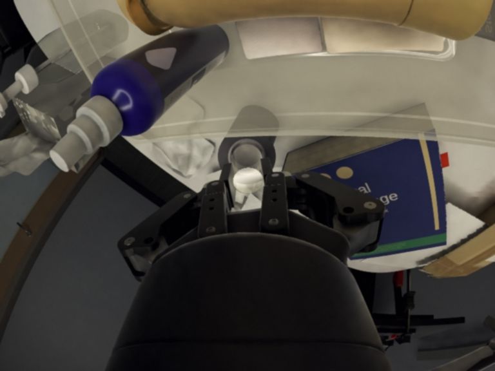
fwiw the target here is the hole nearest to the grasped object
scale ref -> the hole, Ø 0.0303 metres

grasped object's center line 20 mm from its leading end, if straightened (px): (246, 164)
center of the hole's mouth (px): (246, 157)
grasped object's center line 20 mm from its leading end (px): (247, 168)

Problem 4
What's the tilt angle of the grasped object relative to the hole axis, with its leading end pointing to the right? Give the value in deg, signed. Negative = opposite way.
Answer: -1.6
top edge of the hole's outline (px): (246, 140)
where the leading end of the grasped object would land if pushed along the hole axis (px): (246, 157)

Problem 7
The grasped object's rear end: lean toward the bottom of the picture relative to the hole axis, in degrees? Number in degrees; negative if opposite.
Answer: 11.2
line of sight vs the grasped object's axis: 25.4°
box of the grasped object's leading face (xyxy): [231, 144, 261, 171]

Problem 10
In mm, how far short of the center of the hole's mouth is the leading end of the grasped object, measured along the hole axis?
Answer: Unclear when looking along the axis: about 0 to 9 mm. A side view would settle it.
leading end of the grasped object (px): (246, 158)
